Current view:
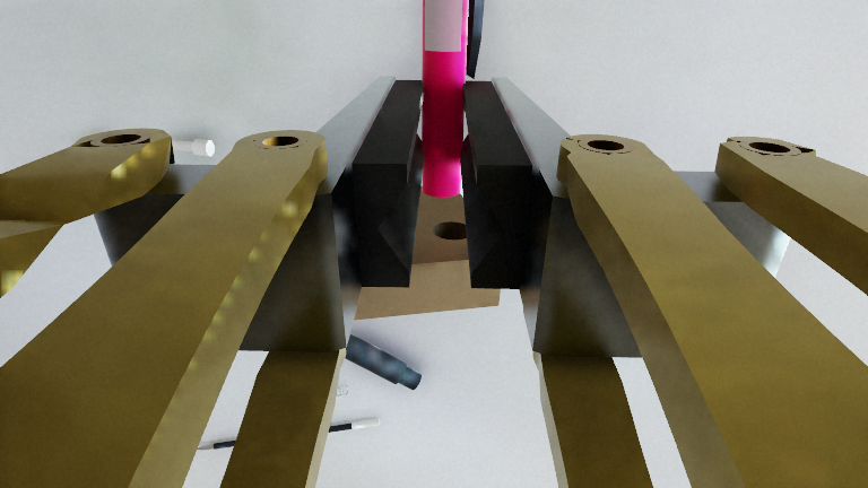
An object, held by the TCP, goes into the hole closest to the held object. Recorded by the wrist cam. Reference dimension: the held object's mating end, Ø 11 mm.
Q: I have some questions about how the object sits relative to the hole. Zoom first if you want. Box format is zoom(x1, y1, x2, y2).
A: zoom(310, 80, 620, 390)
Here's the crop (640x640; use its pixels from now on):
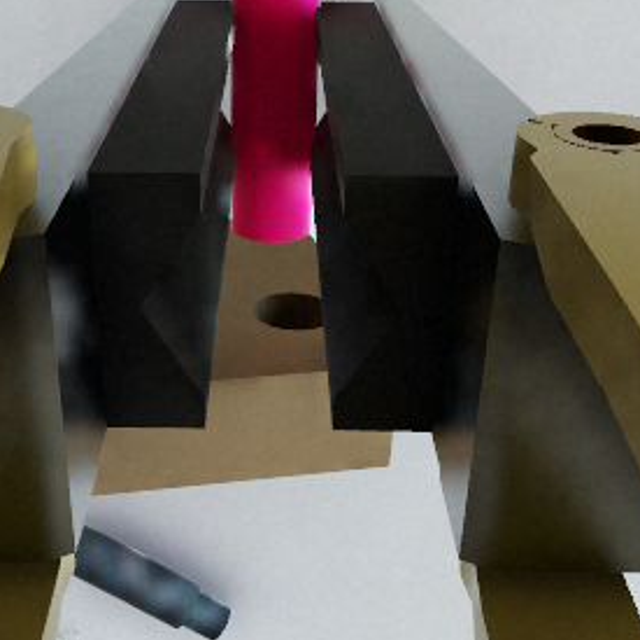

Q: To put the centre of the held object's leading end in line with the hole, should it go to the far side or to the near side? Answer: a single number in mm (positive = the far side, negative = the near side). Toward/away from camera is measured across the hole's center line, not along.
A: 6.3

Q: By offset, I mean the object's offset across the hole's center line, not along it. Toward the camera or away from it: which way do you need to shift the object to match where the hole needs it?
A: Away

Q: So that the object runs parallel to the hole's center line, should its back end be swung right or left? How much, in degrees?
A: right, 1°
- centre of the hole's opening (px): (294, 310)
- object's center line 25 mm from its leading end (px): (275, 39)
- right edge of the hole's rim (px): (336, 312)
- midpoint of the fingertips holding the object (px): (273, 84)
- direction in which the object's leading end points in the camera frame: [-0.01, 0.89, 0.46]
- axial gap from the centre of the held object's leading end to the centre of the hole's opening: 15.6 mm
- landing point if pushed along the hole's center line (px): (267, 329)
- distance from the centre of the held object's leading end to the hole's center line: 7.4 mm
